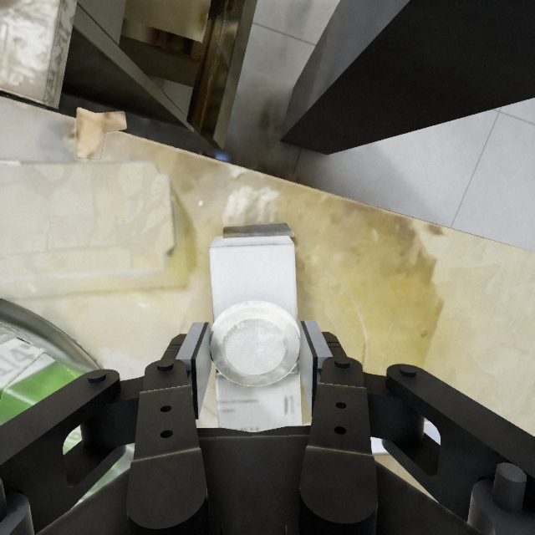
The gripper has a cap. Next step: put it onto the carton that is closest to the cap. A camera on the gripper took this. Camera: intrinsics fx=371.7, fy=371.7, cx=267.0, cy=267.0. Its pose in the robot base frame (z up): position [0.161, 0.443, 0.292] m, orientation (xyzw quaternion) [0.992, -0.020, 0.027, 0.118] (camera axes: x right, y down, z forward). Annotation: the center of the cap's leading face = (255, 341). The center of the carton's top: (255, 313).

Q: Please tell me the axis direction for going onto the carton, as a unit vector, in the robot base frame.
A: [0.00, 0.00, -1.00]

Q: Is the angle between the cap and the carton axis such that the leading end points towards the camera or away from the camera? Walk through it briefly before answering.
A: Leading end at (255, 341)
10 mm back along its center line: (255, 354)
If it were straight, that would be at (255, 352)
The difference has a component of 1.8 px away from the camera
At about 2.28 px/mm, that's 1.8 / 2.28 = 0.8 mm
Its tail end leans asin(0.8 / 10) = 5° that way, so its leading end points towards the camera
So: towards

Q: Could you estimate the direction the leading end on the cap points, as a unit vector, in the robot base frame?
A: [0.03, 0.08, -1.00]

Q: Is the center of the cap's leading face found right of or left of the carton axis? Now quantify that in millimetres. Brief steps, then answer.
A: Leading end at (255, 341), carton at (255, 313)
Gap along the axis ≈ 7.7 mm
Pushed straight on, it lands at (254, 334)
Its miss has a component of 2.5 px left
Scale that way ≈ 2.25 px/mm
Offset = 2.5 / 2.25 = 1.1 mm
So: left, 1.1 mm

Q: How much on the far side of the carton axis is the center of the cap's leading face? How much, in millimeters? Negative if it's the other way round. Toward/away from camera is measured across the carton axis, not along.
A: 9.9

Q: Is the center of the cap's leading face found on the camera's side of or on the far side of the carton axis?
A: far side

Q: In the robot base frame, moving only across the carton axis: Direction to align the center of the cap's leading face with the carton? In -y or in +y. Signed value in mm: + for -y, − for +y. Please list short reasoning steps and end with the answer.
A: Move right ≈ 1.1 mm, along [1.00, 0.03, 0.00]
Move away from the camera ≈ -9.9 mm, along [0.03, -1.00, 0.00]
y: 1.1 × 0.03 + -9.9 × -1.0 = 9.9 mm
So: -9.9

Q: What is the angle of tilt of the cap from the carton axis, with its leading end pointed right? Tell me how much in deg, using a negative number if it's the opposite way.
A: 2

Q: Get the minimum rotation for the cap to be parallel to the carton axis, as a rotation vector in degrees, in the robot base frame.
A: [-5, 2, 0]

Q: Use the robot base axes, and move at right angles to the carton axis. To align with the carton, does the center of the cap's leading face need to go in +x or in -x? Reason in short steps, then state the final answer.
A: Move right ≈ 1.1 mm, along [1.00, 0.03, 0.00]
Move away from the camera ≈ -9.9 mm, along [0.03, -1.00, 0.00]
x: 1.1 × 1.0 + -9.9 × 0.03 = 0.8 mm
So: +x
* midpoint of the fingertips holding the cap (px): (254, 348)
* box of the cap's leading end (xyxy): [209, 299, 300, 380]
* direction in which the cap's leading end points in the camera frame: [-0.03, -0.31, 0.95]
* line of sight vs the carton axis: 21 deg
